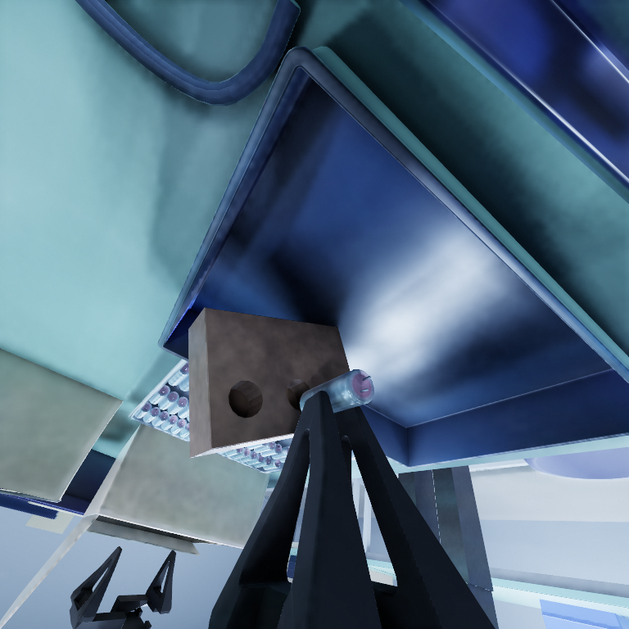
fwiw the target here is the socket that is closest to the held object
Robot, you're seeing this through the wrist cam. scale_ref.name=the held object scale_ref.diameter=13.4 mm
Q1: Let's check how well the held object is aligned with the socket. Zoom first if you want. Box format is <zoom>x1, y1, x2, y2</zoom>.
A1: <zoom>260, 330, 400, 470</zoom>
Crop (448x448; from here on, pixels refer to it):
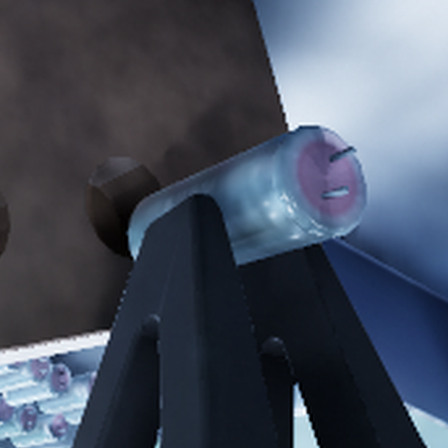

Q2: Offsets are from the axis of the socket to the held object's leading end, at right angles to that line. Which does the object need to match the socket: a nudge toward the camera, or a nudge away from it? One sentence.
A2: It needs a nudge away from the camera.

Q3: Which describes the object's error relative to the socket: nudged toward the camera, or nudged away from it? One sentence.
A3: It's nudged toward the camera.

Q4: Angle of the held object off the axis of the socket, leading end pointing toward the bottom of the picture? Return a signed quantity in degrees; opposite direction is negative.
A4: -1

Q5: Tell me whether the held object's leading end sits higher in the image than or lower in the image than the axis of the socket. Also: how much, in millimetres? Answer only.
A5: lower, 7 mm

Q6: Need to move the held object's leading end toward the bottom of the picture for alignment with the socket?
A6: no

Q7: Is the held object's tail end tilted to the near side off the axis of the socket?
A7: yes

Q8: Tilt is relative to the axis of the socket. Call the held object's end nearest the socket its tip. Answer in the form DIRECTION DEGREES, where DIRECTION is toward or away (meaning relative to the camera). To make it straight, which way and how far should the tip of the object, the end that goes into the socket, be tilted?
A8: toward 10
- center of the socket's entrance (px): [128, 206]
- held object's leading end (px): [163, 238]
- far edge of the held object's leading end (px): [197, 222]
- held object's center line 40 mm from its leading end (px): [324, 178]
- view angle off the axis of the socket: 40°
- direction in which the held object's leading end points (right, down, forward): [-0.50, 0.43, 0.75]

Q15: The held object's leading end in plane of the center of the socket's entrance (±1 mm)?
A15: no
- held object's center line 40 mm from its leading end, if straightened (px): [356, 157]
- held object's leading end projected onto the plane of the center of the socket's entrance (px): [125, 254]
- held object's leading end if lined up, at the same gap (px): [166, 188]
